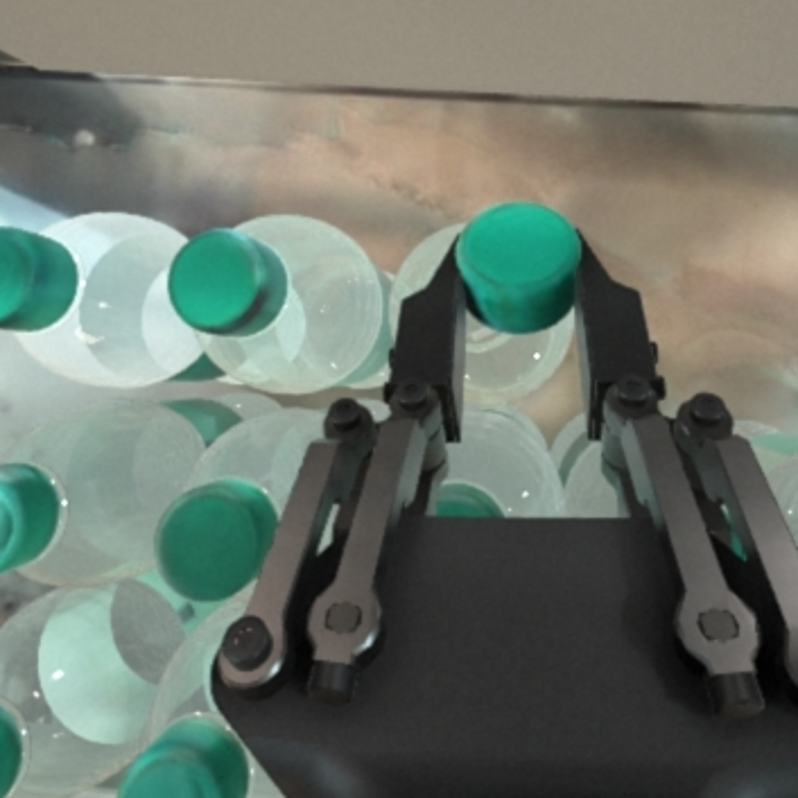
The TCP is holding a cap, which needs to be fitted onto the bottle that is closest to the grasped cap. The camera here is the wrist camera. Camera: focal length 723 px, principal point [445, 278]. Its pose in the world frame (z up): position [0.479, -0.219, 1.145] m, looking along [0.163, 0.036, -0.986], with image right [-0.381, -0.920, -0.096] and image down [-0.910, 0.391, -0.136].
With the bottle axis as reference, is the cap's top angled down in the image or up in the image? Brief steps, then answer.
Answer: Bottom at [519, 286]
10 mm back along its center line: [518, 262]
If it were straight, that would be at [519, 281]
The difference has a component of 20.0 px up in the image
At about 3.95 px/mm, that's 20.0 / 3.95 = 5.1 mm
Its top leans asin(5.1 / 10) = 31° that way, so its bottom points down in the image
Answer: up
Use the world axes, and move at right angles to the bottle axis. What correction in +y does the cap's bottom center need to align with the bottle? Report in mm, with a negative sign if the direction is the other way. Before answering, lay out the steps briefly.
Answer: Move right ≈ -13.6 mm, along [-0.38, -0.92, 0.00]
Move down in the image ≈ 0.3 mm, along [-0.92, 0.38, 0.00]
y: -13.6 × -0.92 + 0.3 × 0.38 = 12.6 mm
Answer: +12.6
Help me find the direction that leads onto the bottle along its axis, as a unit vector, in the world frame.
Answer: [0.00, 0.00, -1.00]
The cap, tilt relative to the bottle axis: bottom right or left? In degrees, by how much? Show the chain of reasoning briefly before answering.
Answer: Bottom at [519, 286]
10 mm back along its center line: [518, 262]
If it were straight, that would be at [519, 281]
The difference has a component of 0.9 px left
At about 4.02 px/mm, that's 0.9 / 4.02 = 0.2 mm
Its top leans asin(0.2 / 10) = 1° that way, so its bottom points right
Answer: right, 1°
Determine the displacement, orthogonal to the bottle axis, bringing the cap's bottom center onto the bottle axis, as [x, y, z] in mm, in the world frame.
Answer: [5.0, 12.6, 0.0]
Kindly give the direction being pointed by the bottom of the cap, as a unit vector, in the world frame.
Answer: [-0.48, 0.17, -0.86]
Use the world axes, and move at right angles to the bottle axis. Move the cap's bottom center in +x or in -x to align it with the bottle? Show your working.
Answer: Move right ≈ -13.6 mm, along [-0.38, -0.92, 0.00]
Move down in the image ≈ 0.3 mm, along [-0.92, 0.38, 0.00]
x: -13.6 × -0.38 + 0.3 × -0.92 = 4.9 mm
Answer: +x
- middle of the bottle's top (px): [469, 292]
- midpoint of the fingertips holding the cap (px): [517, 235]
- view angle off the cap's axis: 38°
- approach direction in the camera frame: [0.10, 0.14, 0.99]
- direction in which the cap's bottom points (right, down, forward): [0.11, 0.62, 0.78]
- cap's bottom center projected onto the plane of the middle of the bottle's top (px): [519, 290]
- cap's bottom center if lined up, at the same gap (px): [467, 288]
